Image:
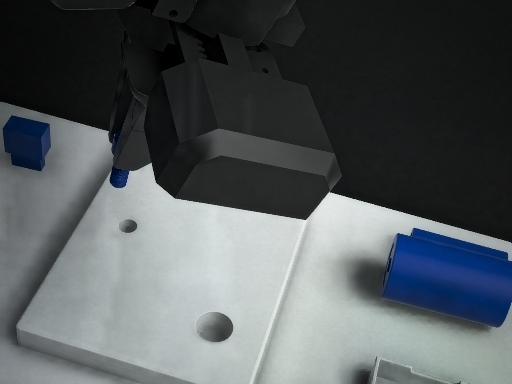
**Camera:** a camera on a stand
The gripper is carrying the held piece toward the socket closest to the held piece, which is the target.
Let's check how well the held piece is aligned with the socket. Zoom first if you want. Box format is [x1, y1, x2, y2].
[30, 150, 160, 280]
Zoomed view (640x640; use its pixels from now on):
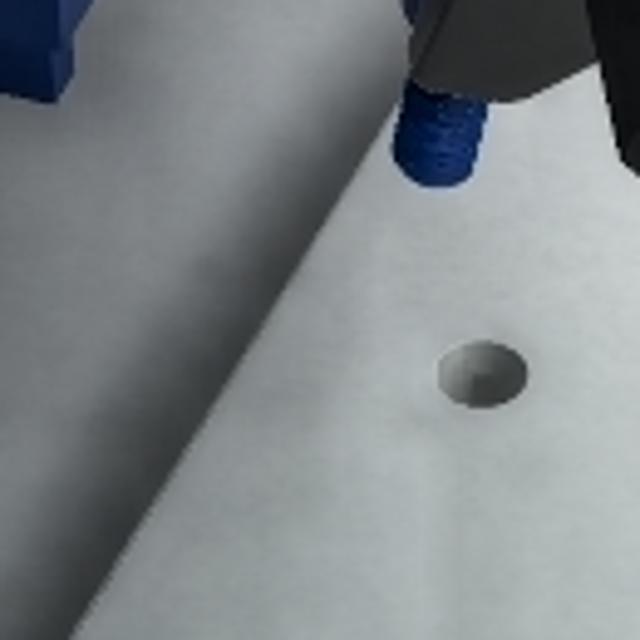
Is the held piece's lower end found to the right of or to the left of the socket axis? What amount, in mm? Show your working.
Bottom at (432, 158), socket at (481, 373)
Gap along the axis ≈ 31.6 mm
Pushed straight in, it lands at (429, 388)
Its miss has a component of 51.8 px to the left
Scale that way ≈ 10.14 px/mm
Offset = 51.8 / 10.14 = 5.1 mm
Final answer: left, 5.1 mm
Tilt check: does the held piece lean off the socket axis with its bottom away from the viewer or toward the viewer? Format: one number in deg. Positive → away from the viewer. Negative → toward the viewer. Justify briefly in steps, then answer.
Bottom at (432, 158)
10 mm back along its center line: (449, 85)
If it were straight, that would be at (433, 79)
The difference has a component of 4.3 px toward the viewer
At about 7.29 px/mm, that's 4.3 / 7.29 = 0.6 mm
Its top leans asin(0.6 / 10) = 3° that way, so its bottom points away from the viewer
Final answer: 3
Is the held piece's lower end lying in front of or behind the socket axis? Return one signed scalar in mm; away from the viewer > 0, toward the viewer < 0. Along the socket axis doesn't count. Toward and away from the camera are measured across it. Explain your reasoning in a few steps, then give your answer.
Bottom at (432, 158), socket at (481, 373)
Gap along the axis ≈ 31.6 mm
Pushed straight in, it lands at (429, 388)
Its miss has a component of 15.9 px toward the viewer
Scale that way ≈ 7.28 px/mm
Offset = 15.9 / 7.28 = 2.2 mm
Final answer: -2.2
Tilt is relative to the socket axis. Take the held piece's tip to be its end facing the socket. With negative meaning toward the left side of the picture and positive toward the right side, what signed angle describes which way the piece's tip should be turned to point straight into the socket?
+9°
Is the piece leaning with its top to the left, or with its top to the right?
Top to the right
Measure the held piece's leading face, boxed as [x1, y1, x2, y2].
[389, 126, 474, 189]
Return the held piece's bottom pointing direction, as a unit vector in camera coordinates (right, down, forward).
[-0.27, 0.66, 0.70]
